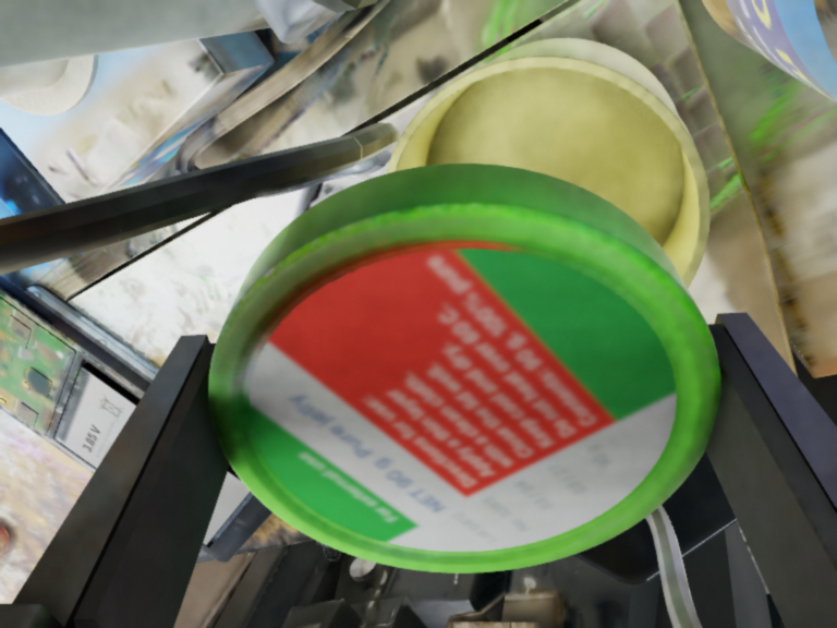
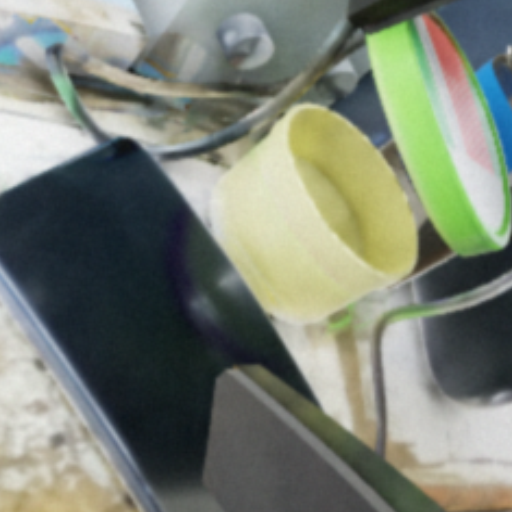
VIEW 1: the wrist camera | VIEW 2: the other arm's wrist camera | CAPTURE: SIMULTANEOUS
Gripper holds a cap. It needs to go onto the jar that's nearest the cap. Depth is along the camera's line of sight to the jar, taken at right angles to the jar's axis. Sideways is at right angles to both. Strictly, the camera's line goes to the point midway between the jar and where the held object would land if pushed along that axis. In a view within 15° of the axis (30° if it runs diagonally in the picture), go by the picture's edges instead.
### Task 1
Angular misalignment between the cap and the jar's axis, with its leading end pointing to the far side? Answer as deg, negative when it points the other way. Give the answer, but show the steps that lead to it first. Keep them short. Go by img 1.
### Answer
Leading end at (457, 379)
10 mm back along its center line: (459, 426)
If it were straight, that would be at (441, 419)
The difference has a component of 1.5 px to the far side
At about 5.21 px/mm, that's 1.5 / 5.21 = 0.3 mm
Its tail end leans asin(0.3 / 10) = 2° that way, so its leading end points to the near side
Final answer: -2

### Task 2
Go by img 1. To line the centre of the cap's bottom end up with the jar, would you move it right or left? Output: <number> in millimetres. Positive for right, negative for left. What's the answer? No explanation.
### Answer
3.0

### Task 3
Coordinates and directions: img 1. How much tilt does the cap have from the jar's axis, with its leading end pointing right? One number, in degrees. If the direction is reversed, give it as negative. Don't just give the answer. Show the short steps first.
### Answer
Leading end at (457, 379)
10 mm back along its center line: (459, 426)
If it were straight, that would be at (441, 419)
The difference has a component of 19.1 px right
At about 7.0 px/mm, that's 19.1 / 7.0 = 2.7 mm
Its tail end leans asin(2.7 / 10) = 16° that way, so its leading end points left
Final answer: -16

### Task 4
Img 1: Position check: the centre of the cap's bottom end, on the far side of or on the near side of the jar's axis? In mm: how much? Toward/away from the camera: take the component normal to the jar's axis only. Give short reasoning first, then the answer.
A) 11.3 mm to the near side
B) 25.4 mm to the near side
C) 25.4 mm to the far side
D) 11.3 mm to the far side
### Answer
Img 1: leading end at (457, 379), jar at (532, 230)
Img 2: leading end at (432, 128), jar at (357, 186)
Let g be the gap along the axis, d the offset away from img 1's camera, and s the offset to the right in img 1
s ≈ -3.0 mm
In img 1 it looks 25.6 mm out along the axis: 0.38 g + 0.93 d + 0.03 s = 25.6
In img 2 it looks 29.6 mm out along the axis: 0.88 g - 0.46 d + 0.1 s = 29.6
Solving: g = 39.9 mm, d = 11.3 mm
Final answer: D
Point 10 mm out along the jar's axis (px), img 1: (525, 249)
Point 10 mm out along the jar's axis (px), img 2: (378, 171)
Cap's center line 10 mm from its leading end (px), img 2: (462, 118)
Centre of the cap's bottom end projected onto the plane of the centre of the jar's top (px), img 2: (343, 194)
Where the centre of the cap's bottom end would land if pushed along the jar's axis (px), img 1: (500, 273)
